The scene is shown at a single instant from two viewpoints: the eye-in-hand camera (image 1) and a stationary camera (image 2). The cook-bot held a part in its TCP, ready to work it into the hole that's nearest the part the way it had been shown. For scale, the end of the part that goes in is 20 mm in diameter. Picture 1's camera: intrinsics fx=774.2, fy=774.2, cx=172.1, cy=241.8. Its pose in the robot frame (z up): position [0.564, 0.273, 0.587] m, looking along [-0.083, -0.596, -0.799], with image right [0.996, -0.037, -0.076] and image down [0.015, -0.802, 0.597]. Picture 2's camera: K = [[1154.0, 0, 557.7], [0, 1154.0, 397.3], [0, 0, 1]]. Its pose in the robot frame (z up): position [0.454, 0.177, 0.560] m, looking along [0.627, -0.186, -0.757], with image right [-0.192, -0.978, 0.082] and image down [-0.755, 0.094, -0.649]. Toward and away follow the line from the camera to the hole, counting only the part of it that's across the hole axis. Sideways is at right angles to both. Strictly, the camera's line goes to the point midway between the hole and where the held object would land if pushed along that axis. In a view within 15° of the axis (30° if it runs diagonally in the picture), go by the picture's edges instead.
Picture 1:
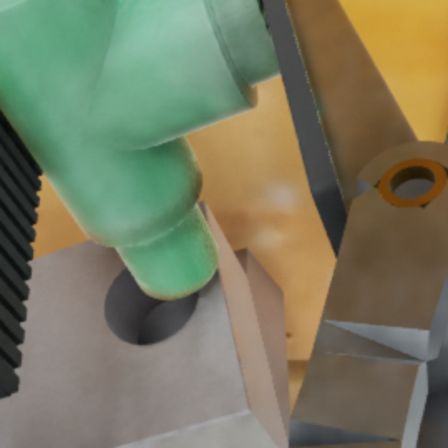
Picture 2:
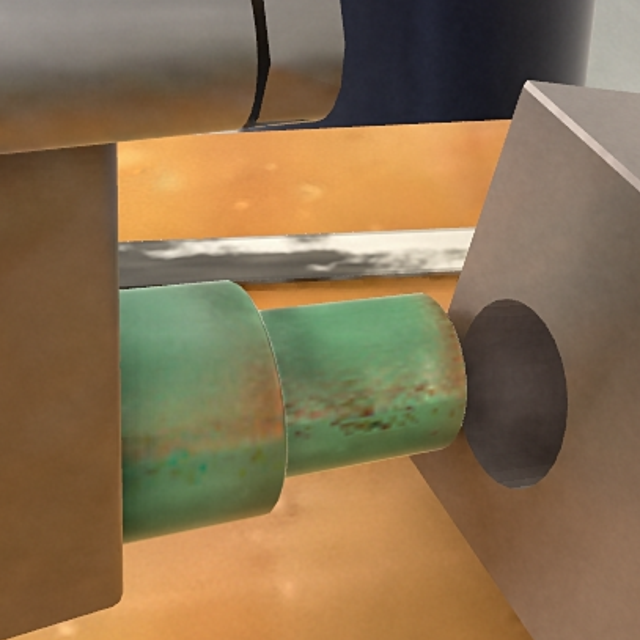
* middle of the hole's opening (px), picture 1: [150, 298]
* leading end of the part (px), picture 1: [178, 264]
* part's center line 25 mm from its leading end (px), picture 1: [136, 192]
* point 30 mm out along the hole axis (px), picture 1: [96, 230]
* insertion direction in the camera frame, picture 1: [0.34, 0.51, 0.79]
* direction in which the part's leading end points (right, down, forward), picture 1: [0.34, 0.60, 0.72]
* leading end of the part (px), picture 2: [431, 371]
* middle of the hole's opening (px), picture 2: [508, 394]
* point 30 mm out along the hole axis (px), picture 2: [280, 414]
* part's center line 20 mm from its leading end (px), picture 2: [279, 394]
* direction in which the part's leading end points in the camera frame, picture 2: [0.83, -0.15, 0.54]
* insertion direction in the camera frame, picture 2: [0.79, -0.07, 0.61]
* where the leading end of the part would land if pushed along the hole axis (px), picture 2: [467, 368]
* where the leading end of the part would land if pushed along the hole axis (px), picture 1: [186, 276]
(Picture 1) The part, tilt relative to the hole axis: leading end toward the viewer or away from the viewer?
toward
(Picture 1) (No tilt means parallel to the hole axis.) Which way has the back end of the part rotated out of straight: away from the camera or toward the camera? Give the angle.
Away from the camera, 6°
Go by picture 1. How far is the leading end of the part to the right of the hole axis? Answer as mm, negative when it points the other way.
9.7
